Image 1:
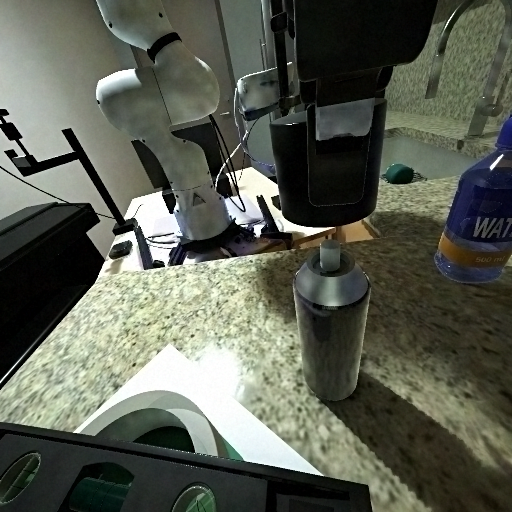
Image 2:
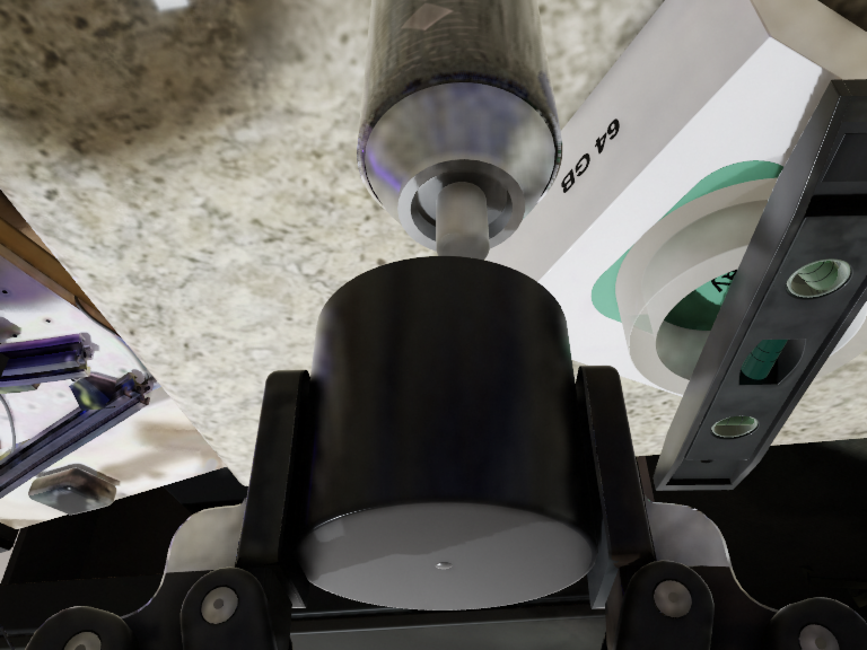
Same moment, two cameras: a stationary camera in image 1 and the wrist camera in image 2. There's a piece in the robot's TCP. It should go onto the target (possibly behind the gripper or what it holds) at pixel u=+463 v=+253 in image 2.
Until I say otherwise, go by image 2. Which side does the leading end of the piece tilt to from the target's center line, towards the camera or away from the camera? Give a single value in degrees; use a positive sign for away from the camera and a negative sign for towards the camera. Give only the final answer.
-1

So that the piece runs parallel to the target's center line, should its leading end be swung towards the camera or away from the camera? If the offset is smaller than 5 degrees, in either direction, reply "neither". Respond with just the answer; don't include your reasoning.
neither

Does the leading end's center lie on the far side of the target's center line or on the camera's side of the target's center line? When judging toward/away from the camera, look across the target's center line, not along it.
far side

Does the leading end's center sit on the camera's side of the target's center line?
no

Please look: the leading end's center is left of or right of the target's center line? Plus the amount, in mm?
5.0 mm left

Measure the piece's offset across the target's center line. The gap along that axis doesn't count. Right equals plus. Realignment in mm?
5.0 mm
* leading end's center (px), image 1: x=326, y=205
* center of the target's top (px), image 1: x=330, y=243
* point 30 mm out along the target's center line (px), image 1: x=330, y=197
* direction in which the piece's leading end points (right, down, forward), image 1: [0.19, 0.80, 0.56]
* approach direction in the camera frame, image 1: [0.18, 0.80, 0.57]
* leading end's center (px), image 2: x=441, y=340
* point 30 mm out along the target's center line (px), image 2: x=467, y=362
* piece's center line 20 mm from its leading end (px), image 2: x=442, y=424
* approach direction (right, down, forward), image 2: [0.00, -0.78, 0.62]
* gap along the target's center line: 23.0 mm
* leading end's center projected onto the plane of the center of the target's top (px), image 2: x=440, y=259
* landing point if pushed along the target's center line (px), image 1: x=326, y=239

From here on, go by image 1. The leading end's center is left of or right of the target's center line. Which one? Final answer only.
left

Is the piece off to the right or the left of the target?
It's off to the left.

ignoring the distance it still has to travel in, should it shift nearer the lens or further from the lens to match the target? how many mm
nearer the lens, 4.8 mm

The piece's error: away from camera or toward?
Away from the camera.
